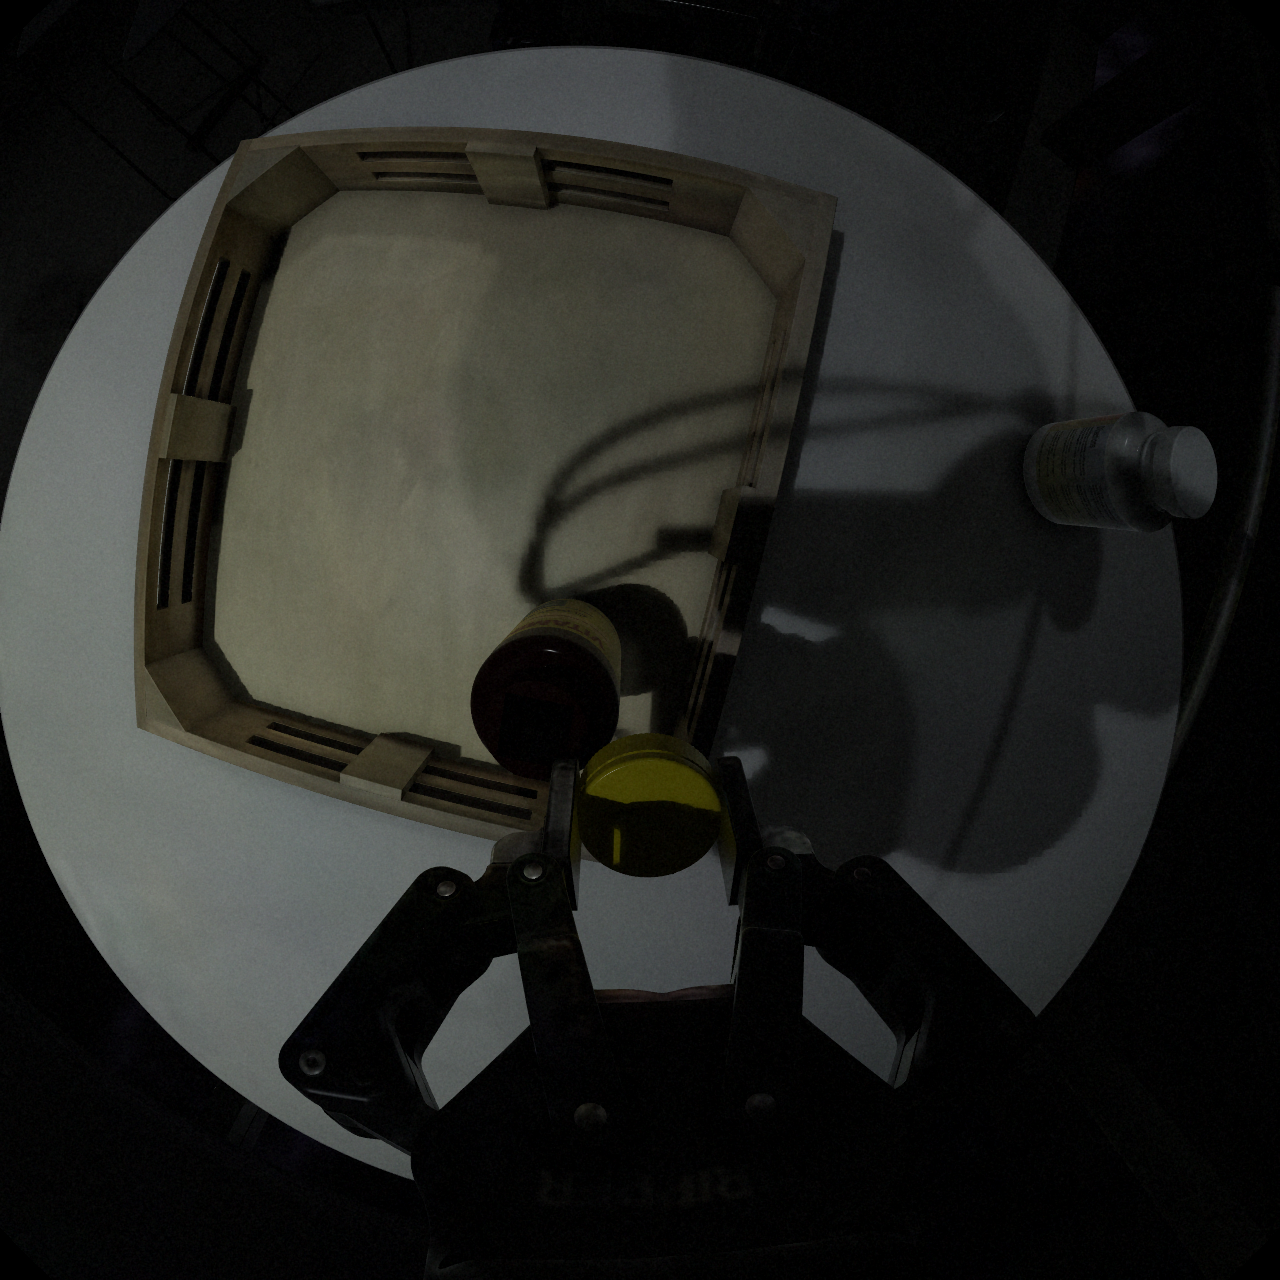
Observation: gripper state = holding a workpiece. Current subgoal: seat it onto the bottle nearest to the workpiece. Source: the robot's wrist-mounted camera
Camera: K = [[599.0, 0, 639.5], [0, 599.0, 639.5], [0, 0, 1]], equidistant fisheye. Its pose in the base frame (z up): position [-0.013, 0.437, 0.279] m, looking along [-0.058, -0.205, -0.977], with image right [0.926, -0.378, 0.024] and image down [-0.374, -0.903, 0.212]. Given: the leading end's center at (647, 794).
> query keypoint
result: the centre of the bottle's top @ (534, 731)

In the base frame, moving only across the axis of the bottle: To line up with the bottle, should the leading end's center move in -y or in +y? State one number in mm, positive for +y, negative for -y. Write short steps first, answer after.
Move right ≈ -35.4 mm, along [0.86, -0.51, 0.00]
Move away from the camera ≈ -8.7 mm, along [-0.51, -0.86, 0.00]
y: -35.4 × -0.51 + -8.7 × -0.86 = 25.5 mm
Answer: 25.5
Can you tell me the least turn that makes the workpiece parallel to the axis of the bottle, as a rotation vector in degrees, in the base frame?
[-4, 2, 0]
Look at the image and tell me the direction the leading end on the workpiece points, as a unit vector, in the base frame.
[0.03, 0.08, -1.00]
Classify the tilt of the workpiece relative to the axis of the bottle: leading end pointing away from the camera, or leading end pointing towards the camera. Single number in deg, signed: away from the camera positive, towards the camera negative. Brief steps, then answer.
If it were straight, the workpiece would be seen about 27° from end-on
It's seen about 32° from end-on
Its tail end leans 32 - 27 = 5° away from the camera, so its leading end points towards the camera
Answer: -5
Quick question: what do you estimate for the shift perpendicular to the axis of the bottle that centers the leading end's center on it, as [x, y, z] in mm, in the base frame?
[-26.0, 25.6, 0.0]
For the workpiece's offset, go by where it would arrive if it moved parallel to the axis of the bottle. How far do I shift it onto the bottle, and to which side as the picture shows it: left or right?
35.4 mm to the left
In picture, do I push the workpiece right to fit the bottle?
No
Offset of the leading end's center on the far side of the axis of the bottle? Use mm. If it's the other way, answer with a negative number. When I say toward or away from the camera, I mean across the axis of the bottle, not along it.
8.7
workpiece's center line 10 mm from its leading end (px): (649, 814)
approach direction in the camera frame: [-0.02, -0.21, 0.98]
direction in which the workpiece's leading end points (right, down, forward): [-0.02, -0.29, 0.96]
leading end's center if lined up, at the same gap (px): (527, 750)
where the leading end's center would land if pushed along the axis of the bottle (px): (646, 773)
